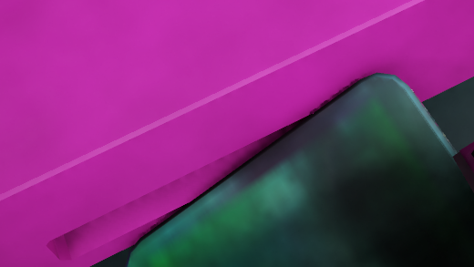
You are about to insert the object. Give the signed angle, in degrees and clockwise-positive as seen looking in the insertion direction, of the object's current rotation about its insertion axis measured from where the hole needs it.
-19°

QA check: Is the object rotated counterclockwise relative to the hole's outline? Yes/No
Yes

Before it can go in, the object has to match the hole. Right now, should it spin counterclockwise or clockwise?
clockwise

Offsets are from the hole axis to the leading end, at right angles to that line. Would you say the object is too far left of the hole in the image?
No

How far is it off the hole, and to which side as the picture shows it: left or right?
5.2 mm to the right

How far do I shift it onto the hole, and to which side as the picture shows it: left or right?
5.2 mm to the left

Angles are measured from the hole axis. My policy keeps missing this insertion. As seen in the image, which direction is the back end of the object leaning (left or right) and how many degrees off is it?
Right, 3 degrees

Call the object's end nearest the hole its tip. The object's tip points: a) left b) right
a

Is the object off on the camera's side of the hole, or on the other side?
the other side

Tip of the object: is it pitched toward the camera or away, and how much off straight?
Toward, 9°

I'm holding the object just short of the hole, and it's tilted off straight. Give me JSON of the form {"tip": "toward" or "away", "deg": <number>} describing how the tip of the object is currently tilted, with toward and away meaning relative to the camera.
{"tip": "toward", "deg": 9}
